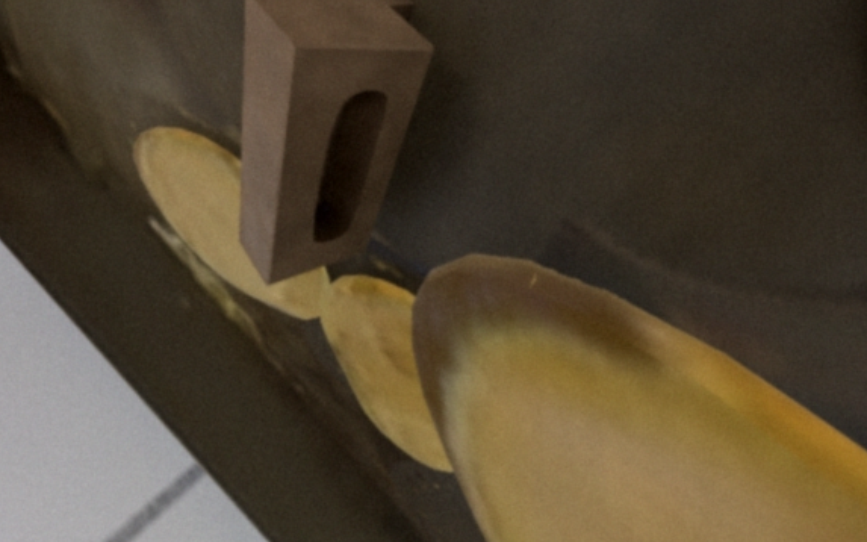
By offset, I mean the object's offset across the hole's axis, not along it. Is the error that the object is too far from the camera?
No
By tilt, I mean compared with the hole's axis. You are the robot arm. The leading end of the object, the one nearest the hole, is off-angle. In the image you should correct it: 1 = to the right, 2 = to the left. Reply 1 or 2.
2
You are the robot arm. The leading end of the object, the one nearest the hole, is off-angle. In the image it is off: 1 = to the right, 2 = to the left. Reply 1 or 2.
1
